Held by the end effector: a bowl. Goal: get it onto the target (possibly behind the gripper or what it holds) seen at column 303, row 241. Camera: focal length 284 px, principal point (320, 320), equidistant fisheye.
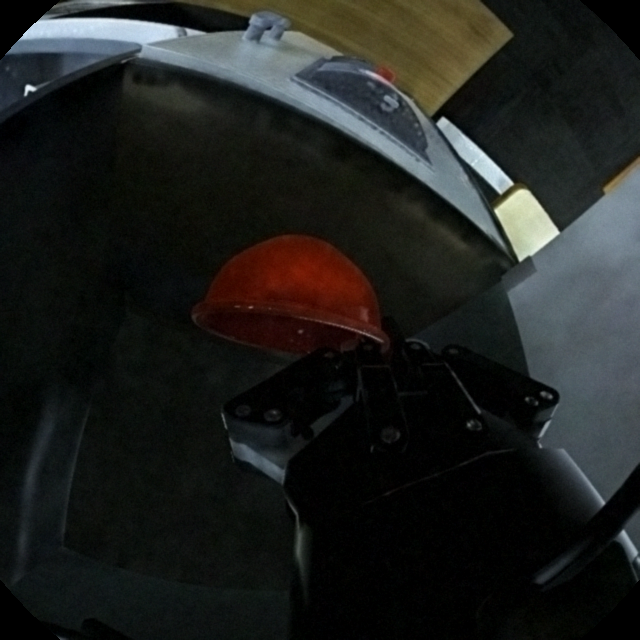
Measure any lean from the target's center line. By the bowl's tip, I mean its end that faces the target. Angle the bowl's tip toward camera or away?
away

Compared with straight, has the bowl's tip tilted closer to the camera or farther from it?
Closer to the camera.

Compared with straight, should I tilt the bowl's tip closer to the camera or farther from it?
Farther from the camera.

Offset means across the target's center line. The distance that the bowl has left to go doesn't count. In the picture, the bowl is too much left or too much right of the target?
Too much right

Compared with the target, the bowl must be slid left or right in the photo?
Left

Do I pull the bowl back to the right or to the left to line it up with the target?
left

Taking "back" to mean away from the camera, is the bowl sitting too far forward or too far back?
too far forward
